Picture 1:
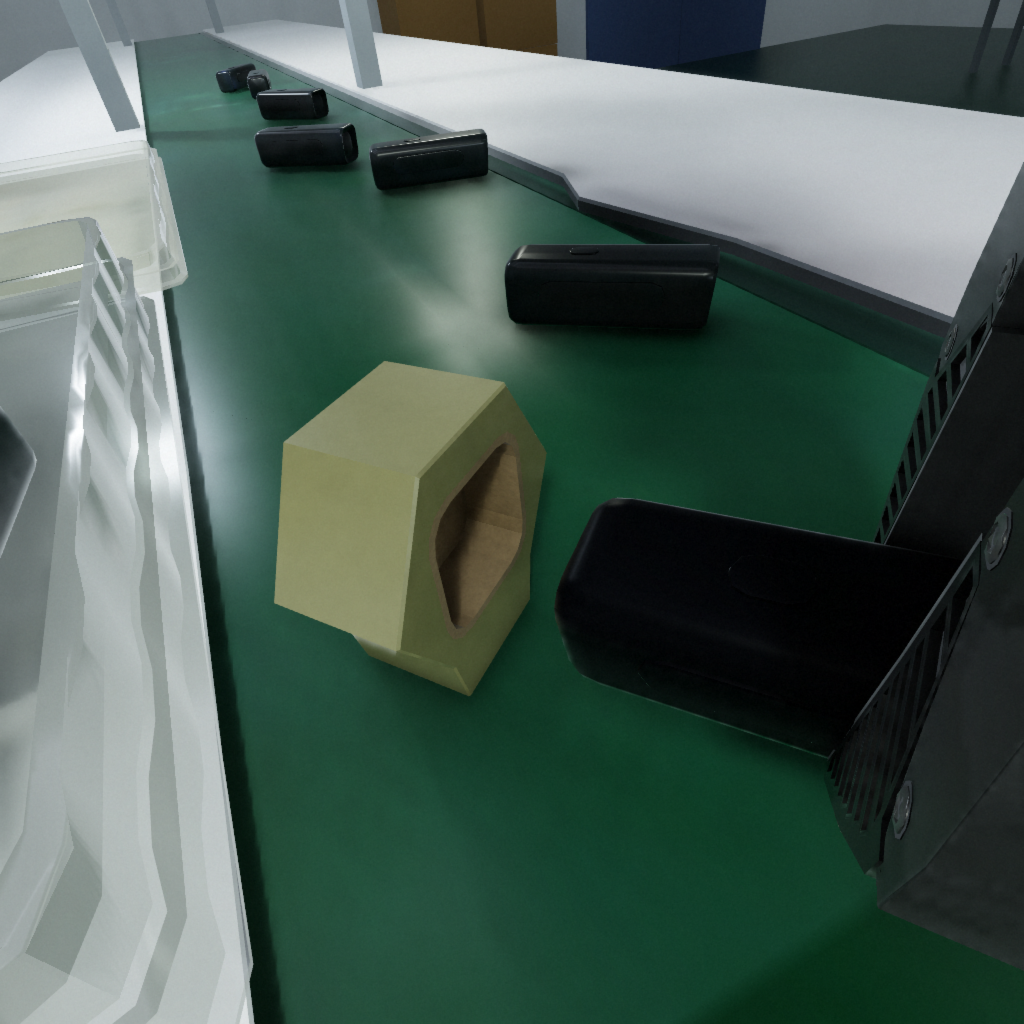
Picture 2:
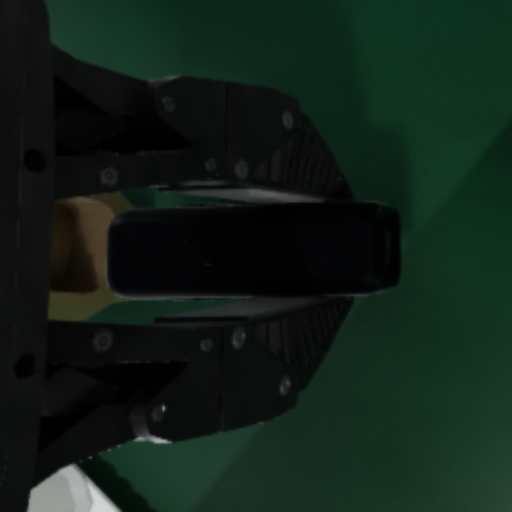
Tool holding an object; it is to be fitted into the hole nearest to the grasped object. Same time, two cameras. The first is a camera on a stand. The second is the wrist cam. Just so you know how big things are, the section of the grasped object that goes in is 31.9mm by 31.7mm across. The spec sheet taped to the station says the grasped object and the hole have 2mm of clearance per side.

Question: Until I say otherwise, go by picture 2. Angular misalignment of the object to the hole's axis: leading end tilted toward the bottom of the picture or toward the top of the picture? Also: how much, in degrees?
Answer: 0°
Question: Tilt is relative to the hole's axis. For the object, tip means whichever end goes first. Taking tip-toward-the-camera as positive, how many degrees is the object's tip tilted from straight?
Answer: -4 degrees
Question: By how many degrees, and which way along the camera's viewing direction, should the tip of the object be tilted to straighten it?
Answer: 4° toward the camera
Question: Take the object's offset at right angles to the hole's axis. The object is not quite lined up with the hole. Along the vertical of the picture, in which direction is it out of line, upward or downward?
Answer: Downward
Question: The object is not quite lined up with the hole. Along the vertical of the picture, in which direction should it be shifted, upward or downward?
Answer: Upward
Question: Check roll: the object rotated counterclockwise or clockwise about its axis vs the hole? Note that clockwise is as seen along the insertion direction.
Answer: Counterclockwise
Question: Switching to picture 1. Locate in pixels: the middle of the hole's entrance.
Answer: (484, 536)
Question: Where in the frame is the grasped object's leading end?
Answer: (582, 583)
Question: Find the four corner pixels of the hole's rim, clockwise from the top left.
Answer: (512, 428), (525, 541), (456, 643), (428, 528)
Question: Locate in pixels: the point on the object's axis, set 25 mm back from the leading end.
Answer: (703, 614)
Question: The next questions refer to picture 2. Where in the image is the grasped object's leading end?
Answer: (138, 253)
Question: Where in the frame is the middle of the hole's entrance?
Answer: (70, 243)
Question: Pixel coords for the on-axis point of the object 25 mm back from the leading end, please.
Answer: (202, 251)
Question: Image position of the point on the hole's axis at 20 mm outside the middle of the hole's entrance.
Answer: (123, 242)
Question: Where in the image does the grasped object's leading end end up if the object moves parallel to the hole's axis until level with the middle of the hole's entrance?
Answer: (70, 254)
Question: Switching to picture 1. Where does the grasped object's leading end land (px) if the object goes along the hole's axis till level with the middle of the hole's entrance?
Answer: (476, 551)
